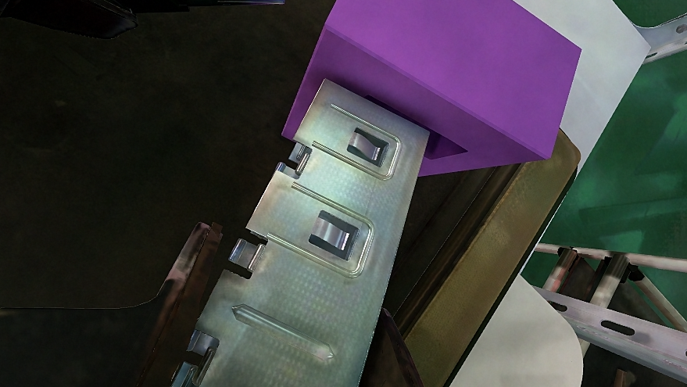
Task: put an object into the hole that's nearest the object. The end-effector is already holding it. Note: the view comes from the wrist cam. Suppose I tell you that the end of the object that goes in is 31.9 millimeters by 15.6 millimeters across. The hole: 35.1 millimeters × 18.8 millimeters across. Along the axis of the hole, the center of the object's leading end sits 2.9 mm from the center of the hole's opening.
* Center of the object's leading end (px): (369, 115)
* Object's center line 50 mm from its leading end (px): (294, 288)
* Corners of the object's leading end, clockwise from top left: (325, 73), (432, 128), (405, 149), (315, 104)
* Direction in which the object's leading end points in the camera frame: [0.40, -0.84, 0.37]
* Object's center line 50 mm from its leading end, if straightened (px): (295, 283)
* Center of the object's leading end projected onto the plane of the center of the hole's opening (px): (373, 106)
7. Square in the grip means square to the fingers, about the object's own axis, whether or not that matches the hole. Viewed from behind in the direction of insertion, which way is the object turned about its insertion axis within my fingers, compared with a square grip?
Anticlockwise
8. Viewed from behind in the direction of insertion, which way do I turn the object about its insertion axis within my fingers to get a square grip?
Clockwise
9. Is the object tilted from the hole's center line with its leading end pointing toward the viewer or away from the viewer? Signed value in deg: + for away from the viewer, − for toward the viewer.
+11
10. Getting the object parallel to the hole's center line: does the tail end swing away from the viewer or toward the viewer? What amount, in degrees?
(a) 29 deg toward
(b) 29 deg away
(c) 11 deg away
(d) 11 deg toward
c
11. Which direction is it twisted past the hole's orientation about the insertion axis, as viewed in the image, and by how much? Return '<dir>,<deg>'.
counterclockwise,7
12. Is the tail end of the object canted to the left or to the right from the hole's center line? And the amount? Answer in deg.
Right, 1 deg
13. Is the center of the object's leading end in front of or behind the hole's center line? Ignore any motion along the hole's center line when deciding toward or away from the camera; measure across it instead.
In front
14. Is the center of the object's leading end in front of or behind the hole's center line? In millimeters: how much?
In front, 8 mm
